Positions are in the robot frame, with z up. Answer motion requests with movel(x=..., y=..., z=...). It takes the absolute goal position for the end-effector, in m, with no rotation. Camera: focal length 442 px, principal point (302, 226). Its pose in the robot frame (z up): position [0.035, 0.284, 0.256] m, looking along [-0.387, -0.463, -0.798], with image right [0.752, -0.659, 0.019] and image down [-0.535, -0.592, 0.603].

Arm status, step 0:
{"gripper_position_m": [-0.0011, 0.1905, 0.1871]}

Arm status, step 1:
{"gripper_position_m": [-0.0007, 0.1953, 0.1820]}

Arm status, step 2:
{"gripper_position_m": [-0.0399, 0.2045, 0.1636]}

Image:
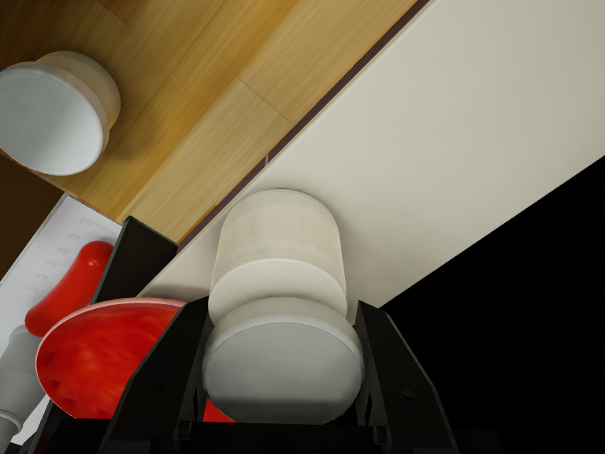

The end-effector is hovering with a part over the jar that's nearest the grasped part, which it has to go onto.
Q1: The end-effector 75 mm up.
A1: movel(x=-0.0399, y=0.2045, z=0.2386)

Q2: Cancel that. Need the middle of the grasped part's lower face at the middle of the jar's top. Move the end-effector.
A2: movel(x=-0.0326, y=0.2151, z=0.1576)
